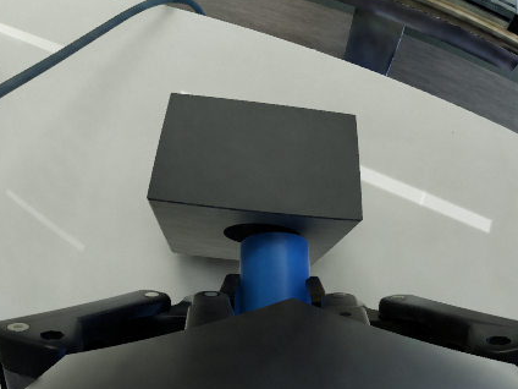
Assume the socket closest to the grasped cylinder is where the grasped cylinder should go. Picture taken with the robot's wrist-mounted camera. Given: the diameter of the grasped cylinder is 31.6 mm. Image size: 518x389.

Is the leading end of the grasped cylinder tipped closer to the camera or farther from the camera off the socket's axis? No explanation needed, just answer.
farther
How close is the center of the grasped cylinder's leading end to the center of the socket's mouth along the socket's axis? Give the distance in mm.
5 mm
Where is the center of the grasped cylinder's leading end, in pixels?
(274, 244)
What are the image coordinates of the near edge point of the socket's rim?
(261, 223)
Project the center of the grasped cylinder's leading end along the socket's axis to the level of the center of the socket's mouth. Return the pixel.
(274, 235)
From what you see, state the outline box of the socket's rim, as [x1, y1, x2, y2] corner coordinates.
[223, 223, 299, 245]
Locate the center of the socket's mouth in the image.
(261, 235)
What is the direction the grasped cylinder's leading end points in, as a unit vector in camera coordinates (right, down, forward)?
[0.00, -0.81, 0.59]
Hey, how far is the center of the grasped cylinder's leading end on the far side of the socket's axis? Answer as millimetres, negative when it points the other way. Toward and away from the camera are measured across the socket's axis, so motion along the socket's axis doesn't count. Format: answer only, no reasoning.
-2
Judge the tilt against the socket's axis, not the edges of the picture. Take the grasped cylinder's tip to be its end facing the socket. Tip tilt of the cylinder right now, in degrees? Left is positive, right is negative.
+3°
